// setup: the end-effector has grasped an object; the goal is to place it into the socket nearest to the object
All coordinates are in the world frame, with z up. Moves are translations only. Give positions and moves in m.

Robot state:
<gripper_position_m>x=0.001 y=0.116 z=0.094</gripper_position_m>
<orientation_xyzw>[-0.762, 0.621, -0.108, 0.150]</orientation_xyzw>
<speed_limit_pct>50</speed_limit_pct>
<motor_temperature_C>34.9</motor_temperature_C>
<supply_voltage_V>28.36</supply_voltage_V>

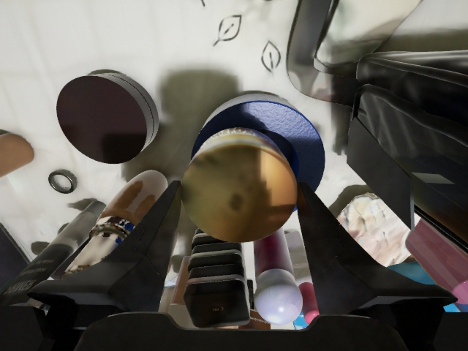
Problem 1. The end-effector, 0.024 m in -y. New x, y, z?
x=0.001 y=0.092 z=0.094
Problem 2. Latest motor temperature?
34.9 C
